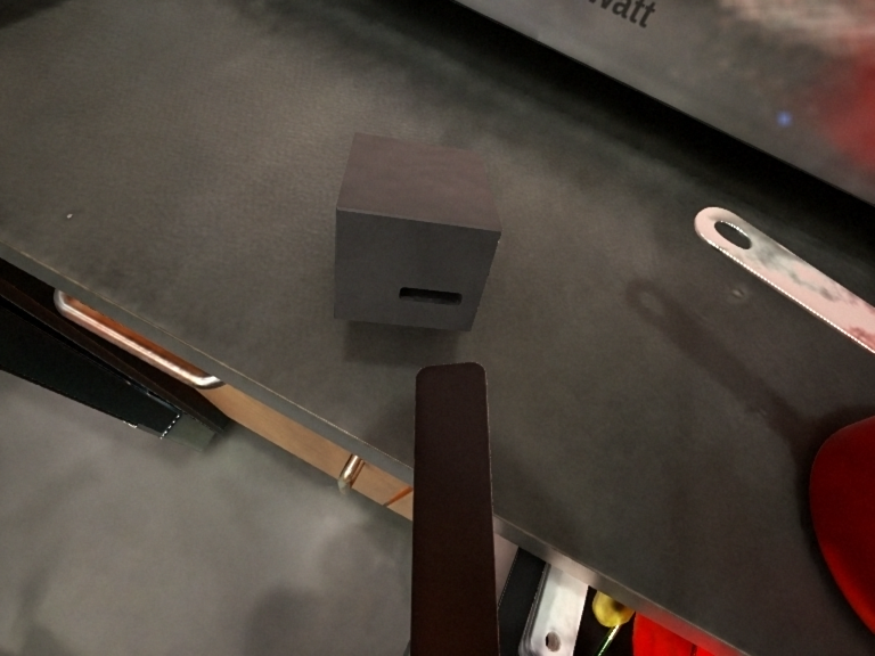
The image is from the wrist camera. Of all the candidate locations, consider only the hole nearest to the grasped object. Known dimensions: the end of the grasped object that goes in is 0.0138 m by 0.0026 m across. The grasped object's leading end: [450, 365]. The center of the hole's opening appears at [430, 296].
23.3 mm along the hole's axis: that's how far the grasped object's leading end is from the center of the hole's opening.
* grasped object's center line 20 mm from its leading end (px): [452, 455]
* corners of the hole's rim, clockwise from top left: [400, 286], [463, 293], [460, 306], [398, 299]
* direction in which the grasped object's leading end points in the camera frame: [0.01, -0.67, 0.74]
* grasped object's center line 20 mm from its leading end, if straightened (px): [458, 456]
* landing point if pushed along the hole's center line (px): [443, 293]
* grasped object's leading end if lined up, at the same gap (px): [435, 369]

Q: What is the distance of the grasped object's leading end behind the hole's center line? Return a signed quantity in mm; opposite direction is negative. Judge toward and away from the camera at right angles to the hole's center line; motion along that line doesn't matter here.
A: -1

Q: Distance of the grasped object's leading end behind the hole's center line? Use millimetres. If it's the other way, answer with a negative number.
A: -1

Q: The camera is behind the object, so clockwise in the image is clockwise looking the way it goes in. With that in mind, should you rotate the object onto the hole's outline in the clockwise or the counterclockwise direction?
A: Rotate it in the clockwise direction.

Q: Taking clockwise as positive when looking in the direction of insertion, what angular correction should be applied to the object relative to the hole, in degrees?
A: 18°

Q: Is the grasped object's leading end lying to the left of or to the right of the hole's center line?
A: right

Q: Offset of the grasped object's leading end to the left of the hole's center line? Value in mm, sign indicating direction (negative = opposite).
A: -3

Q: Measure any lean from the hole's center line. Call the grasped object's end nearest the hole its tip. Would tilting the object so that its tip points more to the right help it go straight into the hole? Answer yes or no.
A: no
